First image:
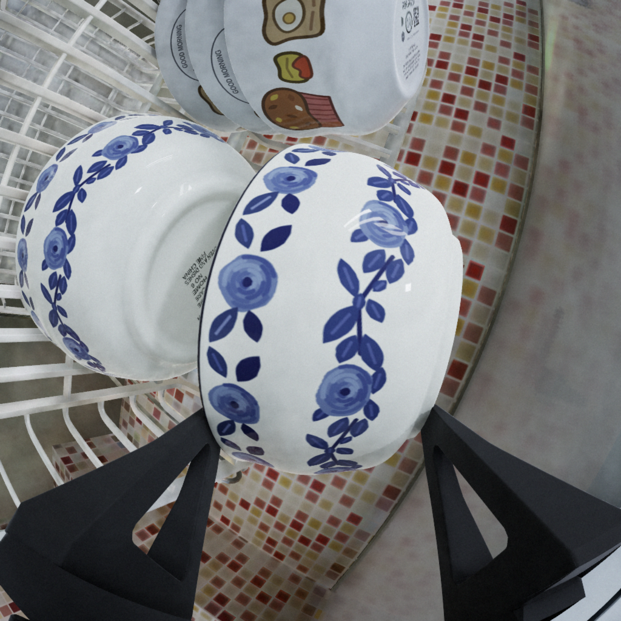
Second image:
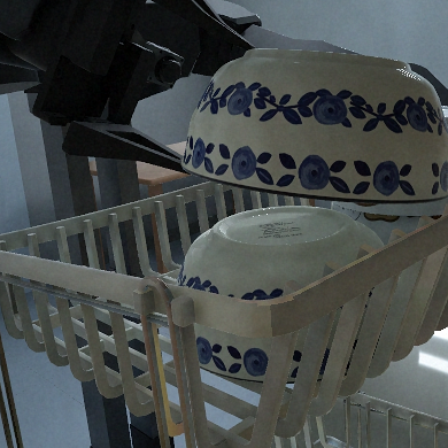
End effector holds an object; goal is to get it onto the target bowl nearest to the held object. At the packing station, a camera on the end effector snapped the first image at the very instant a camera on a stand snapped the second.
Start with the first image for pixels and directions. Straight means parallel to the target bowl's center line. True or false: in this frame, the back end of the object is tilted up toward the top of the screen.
True
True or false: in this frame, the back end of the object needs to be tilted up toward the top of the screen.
False
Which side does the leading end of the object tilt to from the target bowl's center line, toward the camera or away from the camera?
toward
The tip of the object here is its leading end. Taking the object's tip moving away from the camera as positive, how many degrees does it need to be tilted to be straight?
3°
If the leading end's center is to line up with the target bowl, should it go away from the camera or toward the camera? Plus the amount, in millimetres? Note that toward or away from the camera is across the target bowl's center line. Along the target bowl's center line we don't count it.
toward, 27.5 mm
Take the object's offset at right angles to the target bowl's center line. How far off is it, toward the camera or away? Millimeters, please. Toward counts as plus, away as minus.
-27.5 mm
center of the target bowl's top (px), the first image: (214, 278)
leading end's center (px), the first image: (298, 307)
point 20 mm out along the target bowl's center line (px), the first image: (247, 292)
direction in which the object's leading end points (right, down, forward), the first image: [-0.93, -0.21, 0.30]
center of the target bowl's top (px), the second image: (281, 223)
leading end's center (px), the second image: (312, 177)
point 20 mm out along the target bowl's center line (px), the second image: (280, 193)
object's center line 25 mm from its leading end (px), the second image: (317, 134)
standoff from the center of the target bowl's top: 33.0 mm
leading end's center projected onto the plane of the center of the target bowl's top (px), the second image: (315, 231)
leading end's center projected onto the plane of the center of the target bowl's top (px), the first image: (246, 285)
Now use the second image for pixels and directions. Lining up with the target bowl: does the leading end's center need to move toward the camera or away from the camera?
away
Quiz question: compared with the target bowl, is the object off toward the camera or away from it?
Toward it
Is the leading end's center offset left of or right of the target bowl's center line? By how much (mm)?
right, 20.0 mm
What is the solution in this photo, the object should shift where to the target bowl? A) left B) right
A
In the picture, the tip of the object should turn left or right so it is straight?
right
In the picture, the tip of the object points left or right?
left
